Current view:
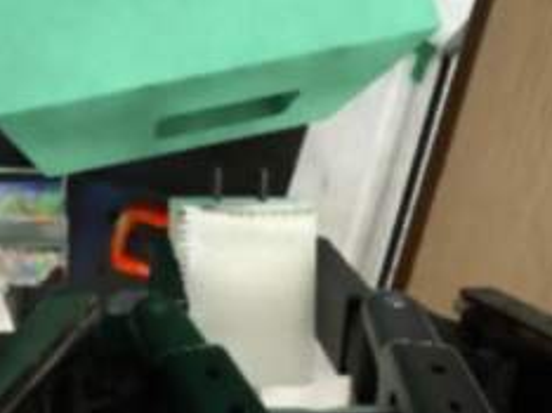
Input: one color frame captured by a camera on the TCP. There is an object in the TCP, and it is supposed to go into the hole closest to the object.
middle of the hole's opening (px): (224, 116)
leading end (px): (239, 168)
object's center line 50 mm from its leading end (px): (238, 348)
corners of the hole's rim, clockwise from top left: (156, 118), (305, 88), (281, 114), (154, 141)
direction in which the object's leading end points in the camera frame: [0.01, -1.00, 0.00]
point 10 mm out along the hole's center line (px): (232, 148)
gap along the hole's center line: 17.3 mm
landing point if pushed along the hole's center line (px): (225, 110)
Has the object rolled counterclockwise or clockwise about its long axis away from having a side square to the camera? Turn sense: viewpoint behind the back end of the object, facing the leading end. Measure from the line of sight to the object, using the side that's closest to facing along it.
clockwise
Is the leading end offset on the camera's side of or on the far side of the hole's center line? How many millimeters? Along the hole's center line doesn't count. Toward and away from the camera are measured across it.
Unclear from this view: probably between 17.0 mm to the camera's side and 3.0 mm to the camera's side. A closer look or another angle would help.
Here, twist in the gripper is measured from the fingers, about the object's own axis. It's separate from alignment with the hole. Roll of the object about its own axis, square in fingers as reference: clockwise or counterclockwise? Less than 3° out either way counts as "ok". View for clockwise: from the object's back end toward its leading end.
ok
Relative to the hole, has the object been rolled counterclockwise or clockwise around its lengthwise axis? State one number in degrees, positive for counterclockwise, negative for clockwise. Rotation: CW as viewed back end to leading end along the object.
-1
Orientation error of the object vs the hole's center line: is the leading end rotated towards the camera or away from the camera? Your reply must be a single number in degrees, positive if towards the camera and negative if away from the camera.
10
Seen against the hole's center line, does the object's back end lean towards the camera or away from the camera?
away
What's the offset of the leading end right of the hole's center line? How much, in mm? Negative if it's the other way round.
0.6
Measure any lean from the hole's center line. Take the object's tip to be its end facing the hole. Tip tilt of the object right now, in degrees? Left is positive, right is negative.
-14°
